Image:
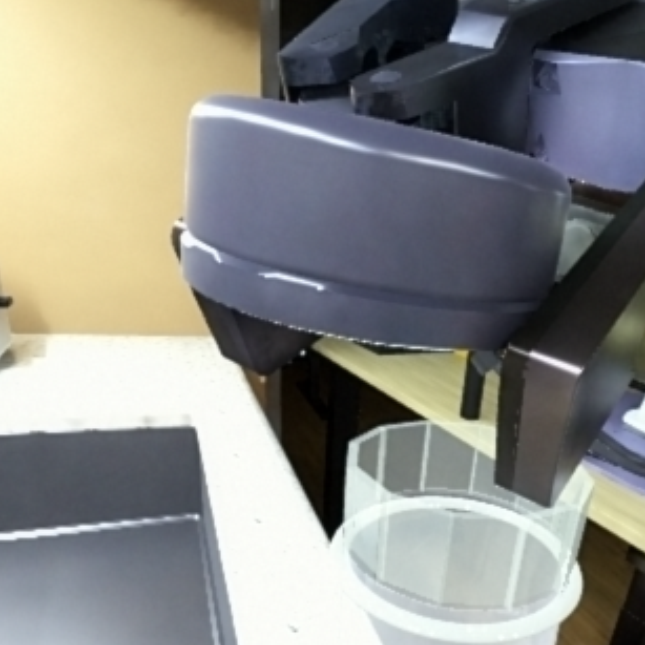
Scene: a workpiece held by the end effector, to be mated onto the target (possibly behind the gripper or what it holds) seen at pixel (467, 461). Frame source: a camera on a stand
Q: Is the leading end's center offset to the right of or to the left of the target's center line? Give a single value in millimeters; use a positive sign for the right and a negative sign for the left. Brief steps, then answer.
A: Leading end at (373, 296), target at (467, 461)
Gap along the axis ≈ 22.1 mm
Pushed straight on, it lands at (362, 472)
Its miss has a component of 103.5 px to the left
Scale that way ≈ 7.35 px/mm
Offset = 103.5 / 7.35 = 14.1 mm
Answer: -14.1

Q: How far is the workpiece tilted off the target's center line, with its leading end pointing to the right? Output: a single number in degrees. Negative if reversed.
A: -5

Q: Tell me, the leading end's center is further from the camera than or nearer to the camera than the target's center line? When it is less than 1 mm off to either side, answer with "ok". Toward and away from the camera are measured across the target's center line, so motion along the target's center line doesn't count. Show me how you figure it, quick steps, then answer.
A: Leading end at (373, 296), target at (467, 461)
Gap along the axis ≈ 22.1 mm
Pushed straight on, it lands at (362, 472)
Its miss has a component of 21.6 px nearer to the camera
Scale that way ≈ 2.88 px/mm
Offset = 21.6 / 2.88 = 7.5 mm
Answer: nearer

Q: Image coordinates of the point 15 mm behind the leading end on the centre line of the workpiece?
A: (393, 146)

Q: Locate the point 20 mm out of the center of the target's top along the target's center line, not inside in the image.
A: (488, 317)
